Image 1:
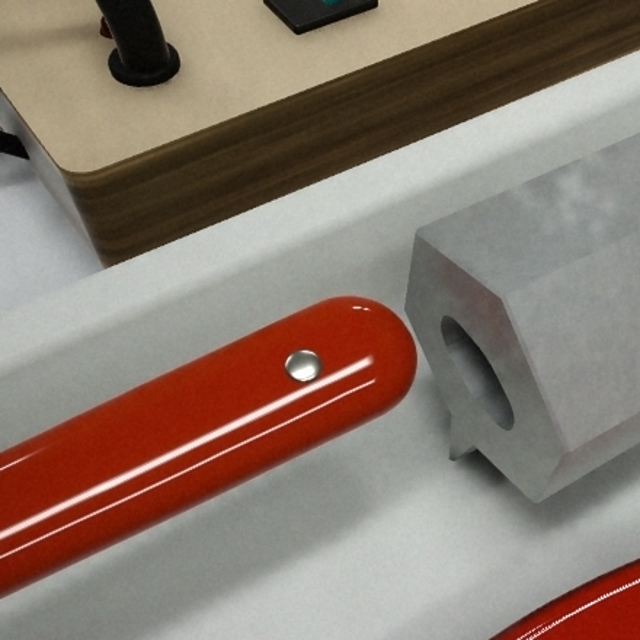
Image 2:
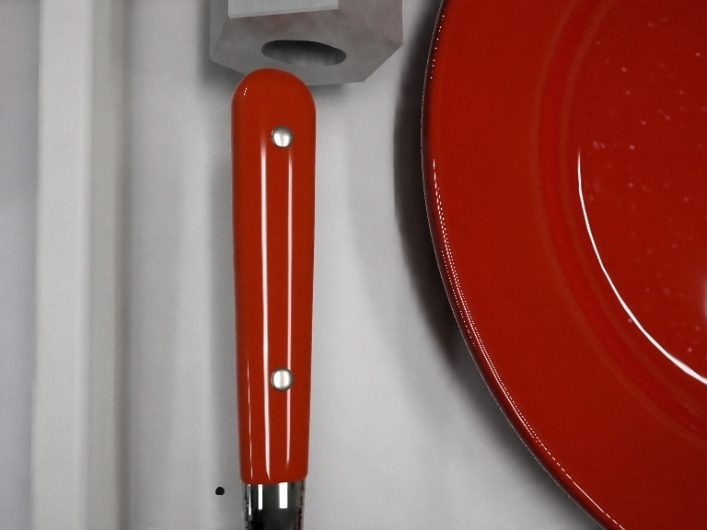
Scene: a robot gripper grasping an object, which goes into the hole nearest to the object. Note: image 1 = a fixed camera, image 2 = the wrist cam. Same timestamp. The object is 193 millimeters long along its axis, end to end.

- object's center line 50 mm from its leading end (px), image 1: (59, 495)
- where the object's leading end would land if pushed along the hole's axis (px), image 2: (273, 38)
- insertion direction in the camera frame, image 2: [-0.01, -0.99, 0.11]

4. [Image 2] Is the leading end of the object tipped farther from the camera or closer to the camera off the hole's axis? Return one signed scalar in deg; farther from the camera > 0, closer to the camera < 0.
1

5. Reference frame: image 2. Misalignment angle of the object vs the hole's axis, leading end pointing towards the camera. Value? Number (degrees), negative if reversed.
-1
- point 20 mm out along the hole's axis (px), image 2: (304, 137)
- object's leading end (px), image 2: (273, 69)
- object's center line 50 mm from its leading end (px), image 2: (273, 296)
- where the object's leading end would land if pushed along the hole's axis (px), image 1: (450, 311)
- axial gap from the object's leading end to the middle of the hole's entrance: 7.3 mm
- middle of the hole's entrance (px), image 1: (476, 373)
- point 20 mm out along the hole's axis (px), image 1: (359, 433)

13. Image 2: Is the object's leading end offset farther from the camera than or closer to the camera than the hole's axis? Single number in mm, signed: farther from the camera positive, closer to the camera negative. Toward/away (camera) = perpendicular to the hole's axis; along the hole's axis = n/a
-7.6

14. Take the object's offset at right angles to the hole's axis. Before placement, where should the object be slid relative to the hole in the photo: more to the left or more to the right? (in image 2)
It should be slid more to the right.

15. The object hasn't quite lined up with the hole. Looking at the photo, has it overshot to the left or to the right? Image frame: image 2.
It has overshot to the left.
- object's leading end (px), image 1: (408, 331)
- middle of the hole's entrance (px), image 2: (304, 53)

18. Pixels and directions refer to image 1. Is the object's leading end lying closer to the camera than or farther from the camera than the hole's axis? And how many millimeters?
closer, 2.0 mm

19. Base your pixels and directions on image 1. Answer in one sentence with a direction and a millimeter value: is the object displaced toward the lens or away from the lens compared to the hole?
It is displaced 2.0 mm toward the lens.
